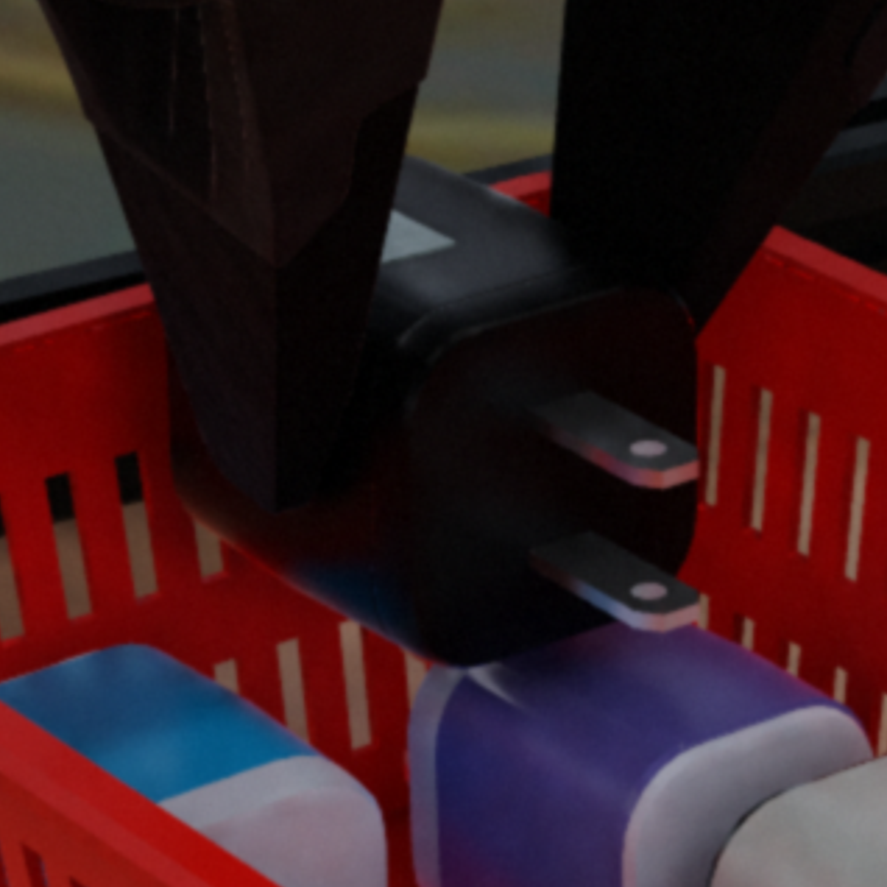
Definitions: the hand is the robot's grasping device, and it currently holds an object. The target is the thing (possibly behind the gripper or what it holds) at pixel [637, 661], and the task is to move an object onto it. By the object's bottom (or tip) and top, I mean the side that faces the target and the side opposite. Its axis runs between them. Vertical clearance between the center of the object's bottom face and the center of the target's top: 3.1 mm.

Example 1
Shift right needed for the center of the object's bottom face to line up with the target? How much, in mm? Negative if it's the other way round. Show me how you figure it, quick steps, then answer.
Bottom at (431, 578), target at (637, 661)
Gap along the axis ≈ 3.1 mm
Pushed straight on, it lands at (432, 610)
Its miss has a component of 203.0 px left
Scale that way ≈ 11.74 px/mm
Offset = 203.0 / 11.74 = 17.3 mm
Answer: 17.3
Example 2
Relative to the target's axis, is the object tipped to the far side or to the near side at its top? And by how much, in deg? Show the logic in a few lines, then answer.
Bottom at (431, 578)
30 mm back along its center line: (424, 254)
If it were straight, that would be at (420, 254)
The difference has a component of 0.8 px to the near side
At about 4.46 px/mm, that's 0.8 / 4.46 = 0.2 mm
Its top leans asin(0.2 / 30) = 0° that way
Answer: 0°
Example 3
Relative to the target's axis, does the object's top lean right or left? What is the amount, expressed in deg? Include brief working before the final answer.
Bottom at (431, 578)
30 mm back along its center line: (424, 254)
If it were straight, that would be at (420, 254)
The difference has a component of 4.8 px right
At about 11.95 px/mm, that's 4.8 / 11.95 = 0.4 mm
Its top leans asin(0.4 / 30) = 1° that way, so its bottom points left
Answer: right, 1°
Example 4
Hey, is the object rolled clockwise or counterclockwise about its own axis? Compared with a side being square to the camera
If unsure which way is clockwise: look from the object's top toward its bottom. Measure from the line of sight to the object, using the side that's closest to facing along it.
counterclockwise
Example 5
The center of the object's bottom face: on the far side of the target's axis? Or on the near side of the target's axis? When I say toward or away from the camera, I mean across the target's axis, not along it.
far side
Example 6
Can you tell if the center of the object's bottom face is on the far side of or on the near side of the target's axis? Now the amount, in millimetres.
far side, 11.1 mm
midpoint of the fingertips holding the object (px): (445, 450)
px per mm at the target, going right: 11.9
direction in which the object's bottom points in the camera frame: [0.00, 0.91, 0.41]
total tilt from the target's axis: 1°
